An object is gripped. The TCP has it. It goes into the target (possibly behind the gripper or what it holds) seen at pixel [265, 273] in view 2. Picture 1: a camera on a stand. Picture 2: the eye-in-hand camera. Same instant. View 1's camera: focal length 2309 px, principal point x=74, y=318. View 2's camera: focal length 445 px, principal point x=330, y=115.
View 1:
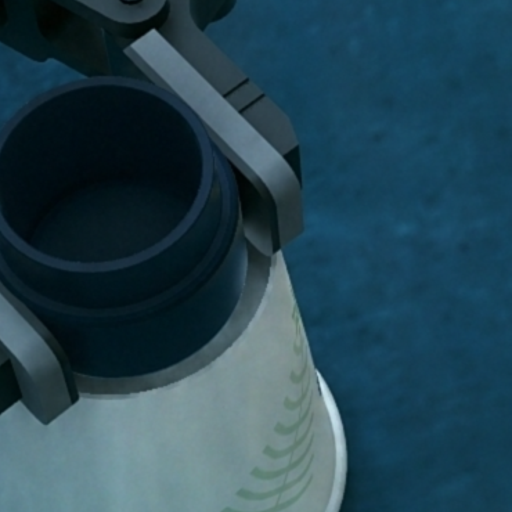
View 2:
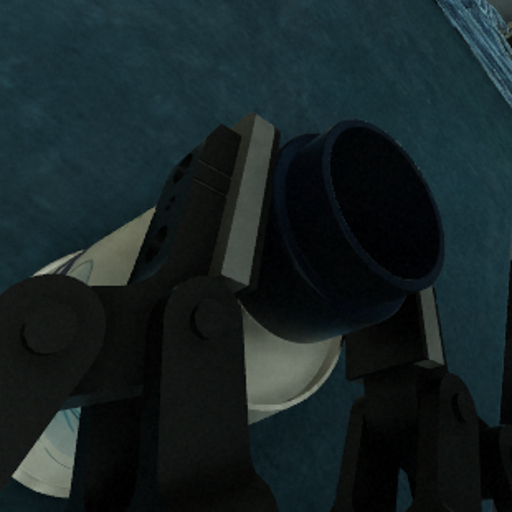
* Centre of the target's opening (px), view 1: x=118, y=258
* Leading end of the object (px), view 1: x=122, y=272
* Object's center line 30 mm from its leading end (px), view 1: x=98, y=175
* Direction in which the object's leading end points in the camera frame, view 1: [0.14, 0.48, 0.86]
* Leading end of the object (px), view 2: x=290, y=249
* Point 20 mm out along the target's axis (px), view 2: x=323, y=242
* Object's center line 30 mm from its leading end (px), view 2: x=385, y=199
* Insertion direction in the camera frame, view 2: [-0.68, 0.51, 0.53]
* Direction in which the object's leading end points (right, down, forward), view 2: [-0.68, 0.49, 0.54]
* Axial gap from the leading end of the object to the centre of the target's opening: 0.0051 m
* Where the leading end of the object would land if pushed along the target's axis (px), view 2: x=276, y=256
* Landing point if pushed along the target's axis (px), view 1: x=125, y=287

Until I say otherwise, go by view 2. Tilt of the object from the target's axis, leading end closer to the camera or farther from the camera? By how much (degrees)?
0°

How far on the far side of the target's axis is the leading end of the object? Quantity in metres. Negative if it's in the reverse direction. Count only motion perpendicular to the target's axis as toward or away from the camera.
0.0054

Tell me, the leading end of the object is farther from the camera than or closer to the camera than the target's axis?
Farther

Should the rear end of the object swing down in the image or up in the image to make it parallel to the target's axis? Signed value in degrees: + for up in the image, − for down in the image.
1
